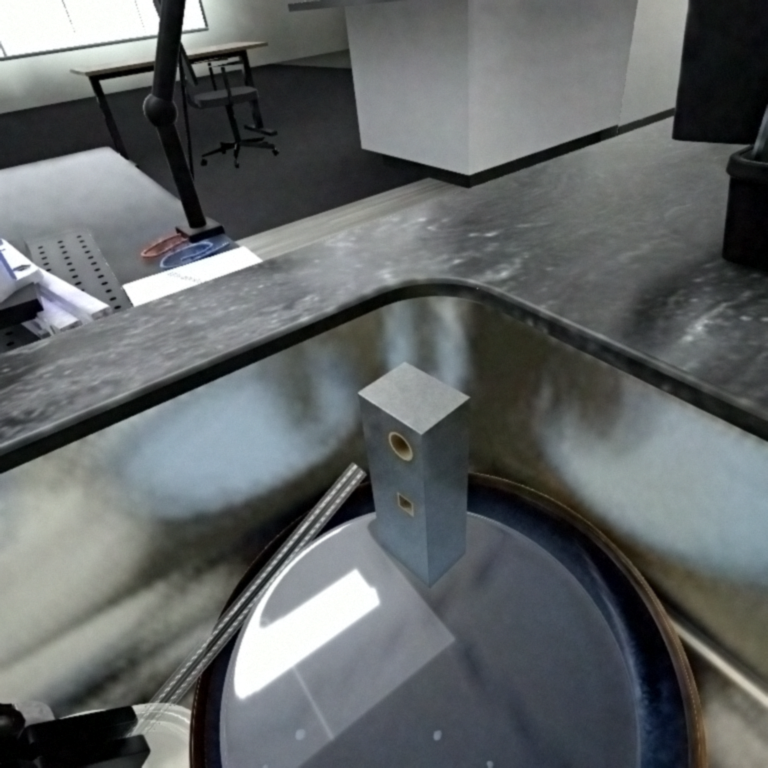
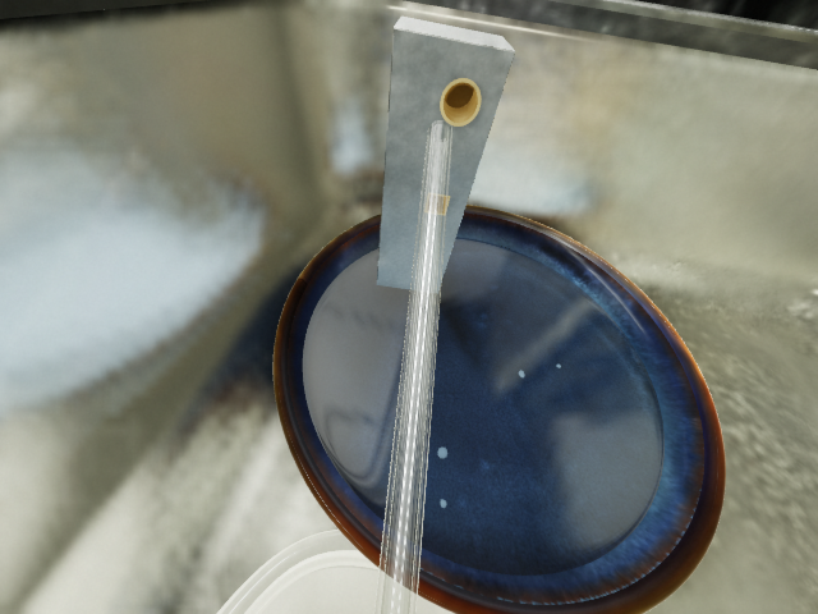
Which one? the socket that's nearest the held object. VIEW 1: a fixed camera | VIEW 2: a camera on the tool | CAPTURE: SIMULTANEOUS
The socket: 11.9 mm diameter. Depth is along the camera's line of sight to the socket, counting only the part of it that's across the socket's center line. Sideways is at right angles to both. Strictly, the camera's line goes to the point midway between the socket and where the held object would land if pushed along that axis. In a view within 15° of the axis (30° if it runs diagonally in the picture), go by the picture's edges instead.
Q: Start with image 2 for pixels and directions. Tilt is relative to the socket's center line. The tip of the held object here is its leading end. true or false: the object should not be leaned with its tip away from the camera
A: false
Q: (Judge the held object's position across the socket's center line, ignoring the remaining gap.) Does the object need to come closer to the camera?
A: Yes.
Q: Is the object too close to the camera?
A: No.
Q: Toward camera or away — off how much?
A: 1 mm away from the camera.
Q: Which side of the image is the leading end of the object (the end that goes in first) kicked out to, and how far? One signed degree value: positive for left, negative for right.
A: -7°
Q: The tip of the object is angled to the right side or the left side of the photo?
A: It is angled to the right side.
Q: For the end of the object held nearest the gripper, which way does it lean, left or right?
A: left
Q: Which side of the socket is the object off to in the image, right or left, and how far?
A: Left, 7 mm
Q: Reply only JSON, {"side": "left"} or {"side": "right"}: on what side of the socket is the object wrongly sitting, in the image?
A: {"side": "left"}
